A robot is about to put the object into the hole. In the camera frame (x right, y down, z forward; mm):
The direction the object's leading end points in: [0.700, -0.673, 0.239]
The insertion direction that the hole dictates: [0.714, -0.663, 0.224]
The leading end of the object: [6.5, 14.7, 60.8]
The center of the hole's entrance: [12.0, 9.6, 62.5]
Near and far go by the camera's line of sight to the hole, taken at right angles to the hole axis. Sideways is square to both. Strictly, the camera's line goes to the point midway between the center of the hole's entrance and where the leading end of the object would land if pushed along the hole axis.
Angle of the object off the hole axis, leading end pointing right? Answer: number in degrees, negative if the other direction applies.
-1
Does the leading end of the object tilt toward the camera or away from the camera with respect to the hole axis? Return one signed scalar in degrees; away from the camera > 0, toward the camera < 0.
1
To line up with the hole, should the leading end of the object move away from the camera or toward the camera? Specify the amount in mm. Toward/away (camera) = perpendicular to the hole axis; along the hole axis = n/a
0 mm
